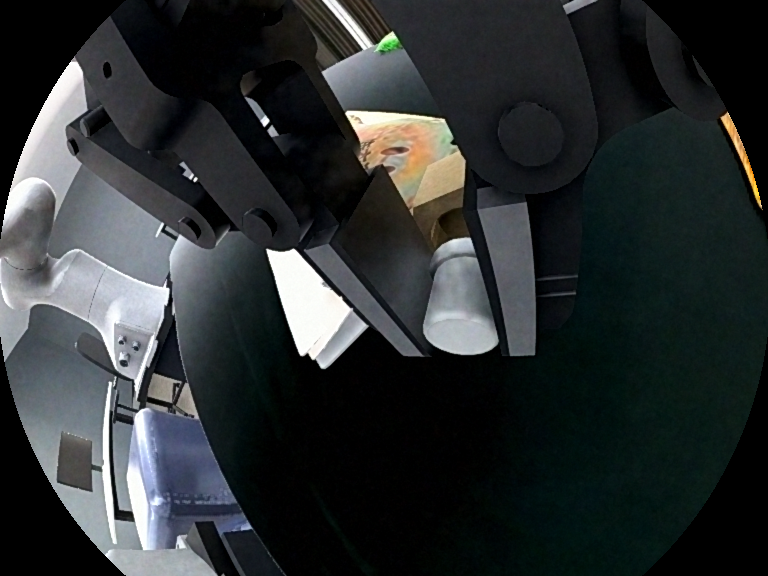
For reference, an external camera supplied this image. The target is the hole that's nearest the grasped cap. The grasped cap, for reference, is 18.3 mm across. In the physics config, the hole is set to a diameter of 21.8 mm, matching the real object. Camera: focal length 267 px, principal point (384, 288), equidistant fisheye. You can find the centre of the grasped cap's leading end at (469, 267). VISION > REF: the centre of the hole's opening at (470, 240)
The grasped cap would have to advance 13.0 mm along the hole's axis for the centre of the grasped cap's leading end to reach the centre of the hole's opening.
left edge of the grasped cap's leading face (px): (431, 262)
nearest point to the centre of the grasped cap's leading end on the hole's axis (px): (465, 275)
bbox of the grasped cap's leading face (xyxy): [431, 236, 508, 292]
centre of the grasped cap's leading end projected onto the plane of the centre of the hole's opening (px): (473, 232)
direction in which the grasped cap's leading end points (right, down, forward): [0.28, -0.76, 0.59]
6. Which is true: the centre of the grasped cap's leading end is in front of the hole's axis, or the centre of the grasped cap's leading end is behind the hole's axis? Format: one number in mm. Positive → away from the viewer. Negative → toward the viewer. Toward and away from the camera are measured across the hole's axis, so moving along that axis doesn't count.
-2.9
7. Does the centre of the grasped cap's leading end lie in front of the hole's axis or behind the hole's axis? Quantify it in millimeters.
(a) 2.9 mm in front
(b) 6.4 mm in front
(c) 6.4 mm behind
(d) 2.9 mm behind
a
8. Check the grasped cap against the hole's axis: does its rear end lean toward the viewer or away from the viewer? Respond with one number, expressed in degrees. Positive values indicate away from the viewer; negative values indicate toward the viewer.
-2
